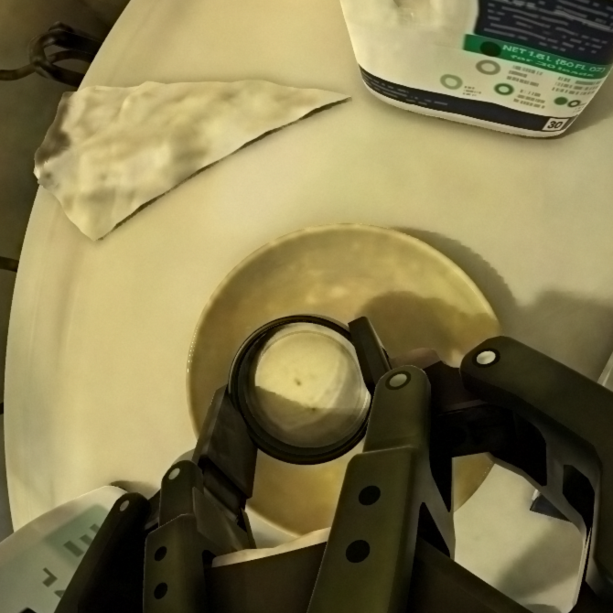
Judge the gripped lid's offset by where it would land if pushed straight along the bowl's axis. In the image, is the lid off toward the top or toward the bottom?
Top
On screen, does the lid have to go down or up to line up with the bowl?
Down
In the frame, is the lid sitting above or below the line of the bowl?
Above
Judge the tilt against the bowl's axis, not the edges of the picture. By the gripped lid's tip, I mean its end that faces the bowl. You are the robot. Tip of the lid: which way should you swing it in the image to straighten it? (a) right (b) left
a
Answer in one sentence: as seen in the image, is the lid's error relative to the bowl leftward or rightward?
Its error is leftward.
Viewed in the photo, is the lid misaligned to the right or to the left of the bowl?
Left
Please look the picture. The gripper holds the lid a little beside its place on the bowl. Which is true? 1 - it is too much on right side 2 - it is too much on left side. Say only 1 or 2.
2
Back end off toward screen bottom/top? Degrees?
Toward screen bottom, 4°
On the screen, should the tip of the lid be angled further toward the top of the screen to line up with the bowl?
No
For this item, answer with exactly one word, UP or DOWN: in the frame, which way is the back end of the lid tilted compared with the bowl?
DOWN
